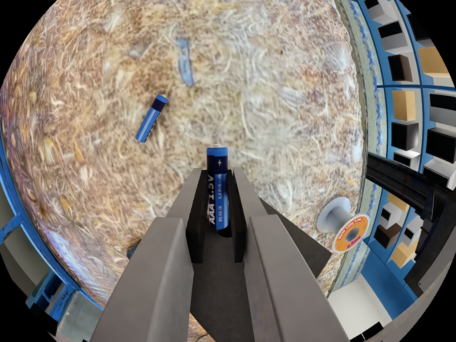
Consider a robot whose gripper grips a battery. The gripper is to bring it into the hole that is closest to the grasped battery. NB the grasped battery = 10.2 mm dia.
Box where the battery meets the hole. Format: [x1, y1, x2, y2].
[160, 150, 280, 270]
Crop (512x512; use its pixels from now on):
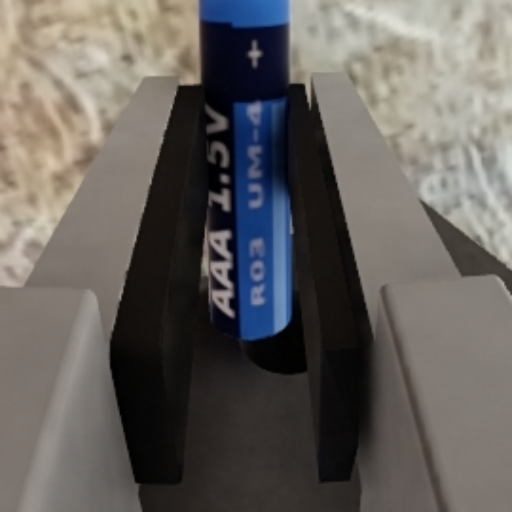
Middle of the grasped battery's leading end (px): (250, 321)
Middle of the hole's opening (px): (287, 330)
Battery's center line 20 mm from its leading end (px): (247, 174)
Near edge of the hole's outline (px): (287, 374)
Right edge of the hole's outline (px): (338, 331)
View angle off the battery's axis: 58°
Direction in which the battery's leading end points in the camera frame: [0.00, 0.97, 0.23]
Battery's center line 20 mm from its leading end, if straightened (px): (249, 221)
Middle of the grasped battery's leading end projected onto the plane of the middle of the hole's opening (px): (251, 331)
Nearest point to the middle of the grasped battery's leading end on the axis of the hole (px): (288, 321)
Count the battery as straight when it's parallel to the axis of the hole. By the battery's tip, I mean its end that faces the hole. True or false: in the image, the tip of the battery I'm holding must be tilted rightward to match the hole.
False
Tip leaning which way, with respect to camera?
Toward the camera.
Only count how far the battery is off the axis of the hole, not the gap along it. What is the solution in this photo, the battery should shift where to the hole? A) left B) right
B
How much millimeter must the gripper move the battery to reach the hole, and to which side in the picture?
5 mm to the right
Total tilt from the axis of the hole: 26°
